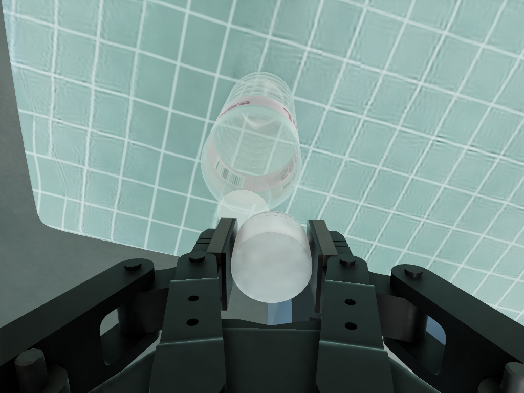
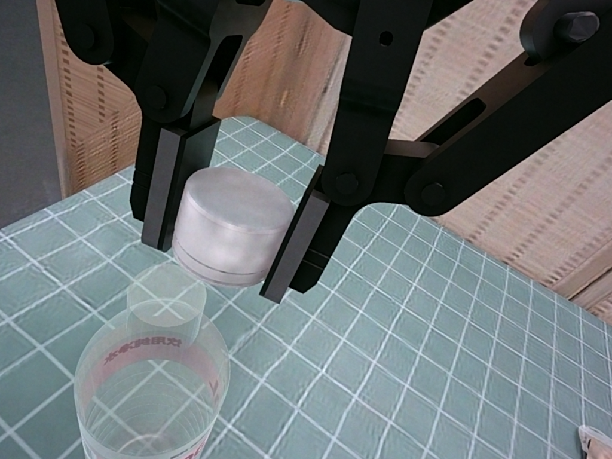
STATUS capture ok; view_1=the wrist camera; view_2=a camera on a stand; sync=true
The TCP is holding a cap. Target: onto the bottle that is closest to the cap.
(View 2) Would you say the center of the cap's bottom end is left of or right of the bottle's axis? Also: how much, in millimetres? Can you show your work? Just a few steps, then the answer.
Leading end at (224, 251), bottle at (168, 293)
Gap along the axis ≈ 29.1 mm
Pushed straight on, it lands at (210, 305)
Its miss has a component of 43.5 px right
Scale that way ≈ 2.97 px/mm
Offset = 43.5 / 2.97 = 14.6 mm
So: 14.6 mm right

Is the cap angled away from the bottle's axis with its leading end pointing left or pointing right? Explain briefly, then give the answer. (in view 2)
Leading end at (224, 251)
20 mm back along its center line: (242, 197)
If it were straight, that would be at (237, 203)
The difference has a component of 4.7 px right
At about 3.72 px/mm, that's 4.7 / 3.72 = 1.3 mm
Its back end leans asin(1.3 / 20) = 4° that way, so its leading end points left
So: left

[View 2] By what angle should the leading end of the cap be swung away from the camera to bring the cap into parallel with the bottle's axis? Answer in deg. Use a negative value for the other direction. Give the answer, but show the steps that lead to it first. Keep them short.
If it were straight, the cap would be seen about 42° from end-on
It's seen about 51° from end-on
Its back end leans 51 - 42 = 9° away from the camera, so its leading end points toward the camera
So: 9

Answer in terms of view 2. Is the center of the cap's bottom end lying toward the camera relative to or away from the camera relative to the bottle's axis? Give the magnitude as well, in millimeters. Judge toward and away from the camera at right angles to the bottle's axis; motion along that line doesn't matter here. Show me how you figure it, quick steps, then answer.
View 2: leading end at (224, 251), bottle at (168, 293)
View 1: leading end at (271, 244), bottle at (243, 213)
Let g be the gap along the axis, d the offset away from view 2's camera, and s the offset to the right in view 2
s ≈ 14.7 mm
In view 2 it looks 13.7 mm out along the axis: 0.57 g + 0.82 d - 0.07 s = 13.7
In view 1 it looks 11.1 mm out along the axis: 0.52 g - 0.75 d - 0.4 s = 11.1
Solving: g = 29.2 mm, d = -2.4 mm
So: 2.4 mm toward
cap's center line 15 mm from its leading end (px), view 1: (271, 261)
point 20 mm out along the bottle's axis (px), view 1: (239, 235)
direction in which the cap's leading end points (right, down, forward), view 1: [0.03, -0.32, 0.95]
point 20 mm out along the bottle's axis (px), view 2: (173, 256)
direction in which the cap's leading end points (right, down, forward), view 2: [-0.36, 0.78, 0.52]
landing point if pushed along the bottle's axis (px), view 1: (272, 209)
